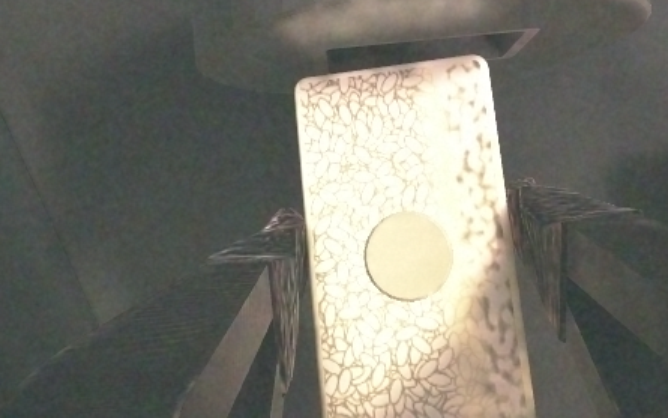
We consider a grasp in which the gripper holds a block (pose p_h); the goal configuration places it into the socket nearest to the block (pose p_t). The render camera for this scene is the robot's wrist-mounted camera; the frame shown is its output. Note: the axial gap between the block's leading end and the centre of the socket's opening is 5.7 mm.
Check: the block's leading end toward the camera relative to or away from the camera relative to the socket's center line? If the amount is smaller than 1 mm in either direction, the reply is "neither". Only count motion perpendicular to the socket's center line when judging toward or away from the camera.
Toward
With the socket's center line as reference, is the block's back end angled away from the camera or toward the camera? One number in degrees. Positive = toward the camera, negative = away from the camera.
5
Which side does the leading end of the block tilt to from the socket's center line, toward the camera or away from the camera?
Away
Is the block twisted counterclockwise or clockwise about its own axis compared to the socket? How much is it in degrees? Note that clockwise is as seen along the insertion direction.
9° counterclockwise
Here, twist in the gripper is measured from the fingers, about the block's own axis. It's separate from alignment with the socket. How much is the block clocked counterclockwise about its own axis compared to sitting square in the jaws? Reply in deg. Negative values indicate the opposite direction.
8
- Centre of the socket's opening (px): [420, 53]
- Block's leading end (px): [393, 78]
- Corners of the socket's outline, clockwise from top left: [325, 49], [526, 30], [501, 57], [328, 73]
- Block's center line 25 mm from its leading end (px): [407, 202]
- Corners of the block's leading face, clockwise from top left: [293, 77], [484, 50], [484, 80], [317, 102]
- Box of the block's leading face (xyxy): [293, 50, 484, 102]
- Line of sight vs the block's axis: 75°
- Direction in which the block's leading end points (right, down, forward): [-0.10, -0.97, 0.22]
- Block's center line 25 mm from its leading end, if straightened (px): [407, 203]
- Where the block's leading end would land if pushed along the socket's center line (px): [391, 51]
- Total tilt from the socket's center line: 5°
